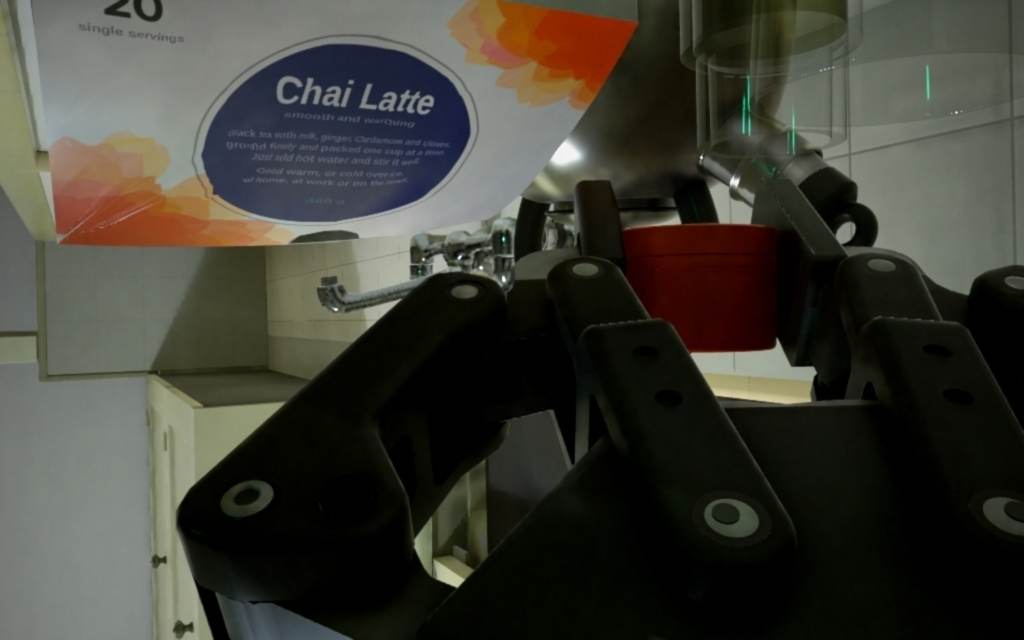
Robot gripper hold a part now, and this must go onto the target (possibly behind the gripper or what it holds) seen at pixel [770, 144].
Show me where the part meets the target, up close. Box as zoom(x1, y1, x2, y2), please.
zoom(460, 50, 980, 570)
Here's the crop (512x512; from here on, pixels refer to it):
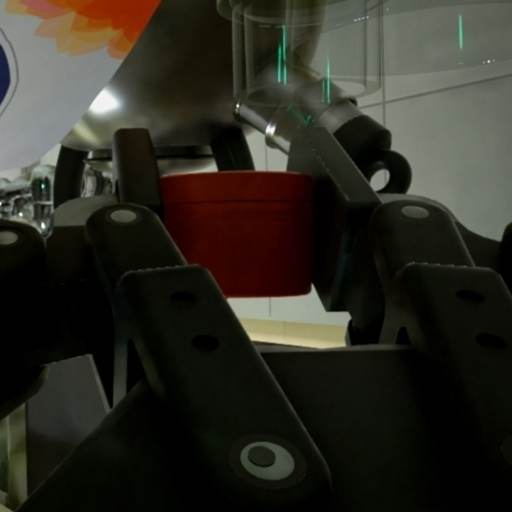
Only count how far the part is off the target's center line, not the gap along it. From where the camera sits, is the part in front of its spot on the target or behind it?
behind
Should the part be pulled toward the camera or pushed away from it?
pulled
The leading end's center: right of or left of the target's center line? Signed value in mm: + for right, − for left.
-14.7
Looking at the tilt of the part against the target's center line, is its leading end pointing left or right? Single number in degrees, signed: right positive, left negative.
0
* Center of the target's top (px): (305, 93)
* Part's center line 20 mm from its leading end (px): (228, 281)
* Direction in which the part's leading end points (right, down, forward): [-0.01, -1.00, -0.01]
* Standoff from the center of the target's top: 14.9 mm
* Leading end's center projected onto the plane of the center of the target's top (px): (225, 102)
